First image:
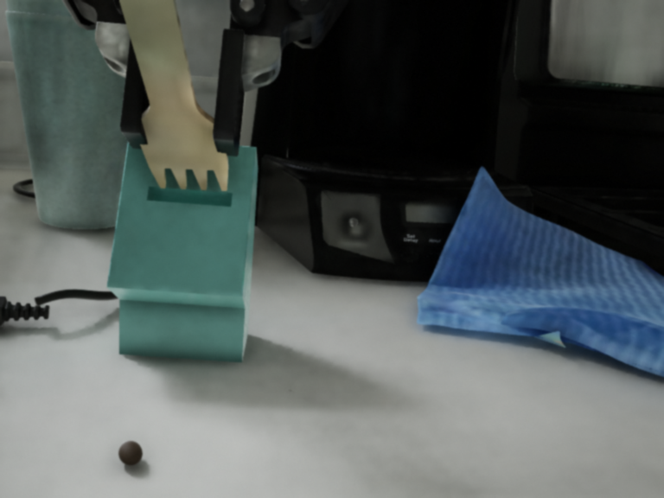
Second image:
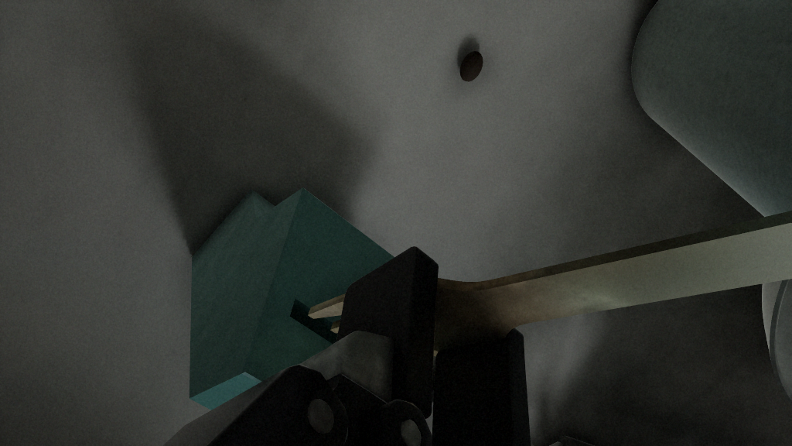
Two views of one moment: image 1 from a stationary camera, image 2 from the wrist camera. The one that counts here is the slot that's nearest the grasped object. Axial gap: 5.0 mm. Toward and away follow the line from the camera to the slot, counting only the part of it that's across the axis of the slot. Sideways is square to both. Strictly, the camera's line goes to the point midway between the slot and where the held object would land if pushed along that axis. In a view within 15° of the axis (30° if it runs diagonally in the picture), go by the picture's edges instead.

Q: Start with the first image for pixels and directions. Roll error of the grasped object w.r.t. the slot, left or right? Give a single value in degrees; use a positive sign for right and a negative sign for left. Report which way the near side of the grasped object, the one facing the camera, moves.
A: 1
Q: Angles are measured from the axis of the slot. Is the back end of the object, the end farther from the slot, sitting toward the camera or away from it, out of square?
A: Away from it
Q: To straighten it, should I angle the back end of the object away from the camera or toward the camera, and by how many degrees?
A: Toward the camera, 11 degrees
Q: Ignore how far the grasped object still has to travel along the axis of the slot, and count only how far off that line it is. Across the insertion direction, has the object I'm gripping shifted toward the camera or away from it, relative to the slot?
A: It has shifted away from the camera.
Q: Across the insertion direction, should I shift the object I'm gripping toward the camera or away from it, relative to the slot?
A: I should shift it toward the camera.
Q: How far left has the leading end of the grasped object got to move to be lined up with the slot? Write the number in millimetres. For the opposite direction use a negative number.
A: 3
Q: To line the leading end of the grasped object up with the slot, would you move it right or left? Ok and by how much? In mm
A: left, 3 mm
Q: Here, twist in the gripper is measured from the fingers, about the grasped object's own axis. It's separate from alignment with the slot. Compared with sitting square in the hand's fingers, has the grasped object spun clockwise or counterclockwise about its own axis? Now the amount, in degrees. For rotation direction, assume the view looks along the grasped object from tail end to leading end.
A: counterclockwise, 1 deg
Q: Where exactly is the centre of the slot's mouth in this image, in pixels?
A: (189, 196)
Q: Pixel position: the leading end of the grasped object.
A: (194, 187)
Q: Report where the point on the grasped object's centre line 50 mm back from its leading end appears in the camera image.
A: (173, 104)
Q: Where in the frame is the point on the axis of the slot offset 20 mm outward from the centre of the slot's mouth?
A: (183, 177)
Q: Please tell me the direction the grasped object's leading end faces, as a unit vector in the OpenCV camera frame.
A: [-0.04, 0.44, 0.90]
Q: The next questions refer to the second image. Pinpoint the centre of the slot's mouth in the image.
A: (339, 337)
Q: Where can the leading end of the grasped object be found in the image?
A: (344, 334)
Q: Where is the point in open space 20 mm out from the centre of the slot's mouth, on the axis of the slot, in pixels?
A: (392, 312)
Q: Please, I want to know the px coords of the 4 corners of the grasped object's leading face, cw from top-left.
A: (309, 307), (380, 353), (377, 361), (306, 314)
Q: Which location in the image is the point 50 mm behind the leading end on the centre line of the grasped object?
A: (499, 303)
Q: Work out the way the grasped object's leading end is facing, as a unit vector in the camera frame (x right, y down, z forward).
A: [-0.69, 0.23, 0.69]
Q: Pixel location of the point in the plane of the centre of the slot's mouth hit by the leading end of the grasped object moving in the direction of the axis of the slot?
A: (331, 340)
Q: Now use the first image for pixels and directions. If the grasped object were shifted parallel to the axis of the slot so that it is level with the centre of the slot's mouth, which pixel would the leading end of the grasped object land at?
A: (195, 191)
